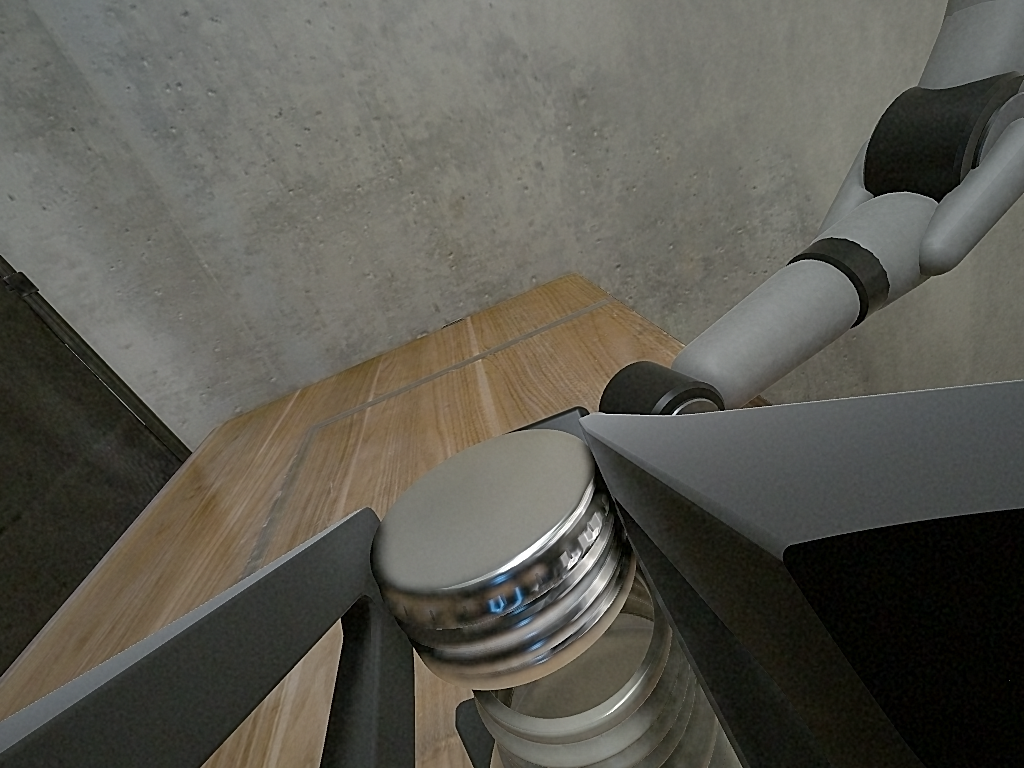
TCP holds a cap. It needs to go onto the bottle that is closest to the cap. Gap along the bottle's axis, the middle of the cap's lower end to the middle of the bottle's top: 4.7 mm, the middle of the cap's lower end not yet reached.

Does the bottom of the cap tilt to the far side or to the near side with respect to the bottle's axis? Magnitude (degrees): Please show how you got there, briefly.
Bottom at (520, 575)
10 mm back along its center line: (496, 529)
If it were straight, that would be at (498, 532)
The difference has a component of 3.8 px to the far side
At about 4.13 px/mm, that's 3.8 / 4.13 = 0.9 mm
Its rear end leans asin(0.9 / 10) = 5° that way, so its bottom points to the near side
Answer: 5° to the near side
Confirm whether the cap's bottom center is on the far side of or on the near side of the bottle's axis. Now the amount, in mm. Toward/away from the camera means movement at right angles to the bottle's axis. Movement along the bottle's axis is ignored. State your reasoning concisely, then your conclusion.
Bottom at (520, 575), bottle at (559, 617)
Gap along the axis ≈ 4.7 mm
Pushed straight on, it lands at (530, 594)
Its miss has a component of 34.4 px to the far side
Scale that way ≈ 4.98 px/mm
Offset = 34.4 / 4.98 = 6.9 mm
Answer: 6.9 mm to the far side
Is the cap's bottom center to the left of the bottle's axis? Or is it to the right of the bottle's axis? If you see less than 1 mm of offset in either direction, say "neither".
Left
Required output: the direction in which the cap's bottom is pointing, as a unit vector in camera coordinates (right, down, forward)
[0.39, 0.86, 0.33]
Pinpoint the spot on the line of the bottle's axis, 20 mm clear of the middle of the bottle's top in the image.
(513, 525)
